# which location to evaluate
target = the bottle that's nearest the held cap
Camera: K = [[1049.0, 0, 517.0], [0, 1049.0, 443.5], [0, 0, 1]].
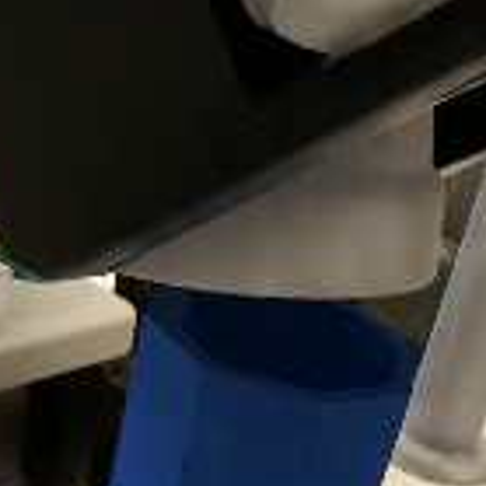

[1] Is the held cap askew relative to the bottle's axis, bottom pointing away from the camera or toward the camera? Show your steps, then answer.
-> If it were straight, the held cap would be seen about 70° from end-on
It's seen about 80° from end-on
Its back end leans 80 - 70 = 10° away from the camera, so its bottom points toward the camera
Answer: Toward
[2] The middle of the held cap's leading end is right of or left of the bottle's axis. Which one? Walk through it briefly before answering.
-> Bottom at (262, 260), bottle at (291, 333)
Gap along the axis ≈ 3.4 mm
Pushed straight on, it lands at (252, 303)
Its miss has a component of 45.2 px left
Scale that way ≈ 14.11 px/mm
Offset = 45.2 / 14.11 = 3.2 mm
Answer: Left
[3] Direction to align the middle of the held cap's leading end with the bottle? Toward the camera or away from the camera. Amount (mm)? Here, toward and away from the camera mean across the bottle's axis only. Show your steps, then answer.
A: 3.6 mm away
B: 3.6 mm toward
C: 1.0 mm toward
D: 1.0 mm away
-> Bottom at (262, 260), bottle at (291, 333)
Gap along the axis ≈ 3.4 mm
Pushed straight on, it lands at (252, 303)
Its miss has a component of 19.3 px away from the camera
Scale that way ≈ 5.32 px/mm
Offset = 19.3 / 5.32 = 3.6 mm
Answer: B
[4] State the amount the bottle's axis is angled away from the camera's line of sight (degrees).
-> 67°
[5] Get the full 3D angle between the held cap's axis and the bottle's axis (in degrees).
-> 14°
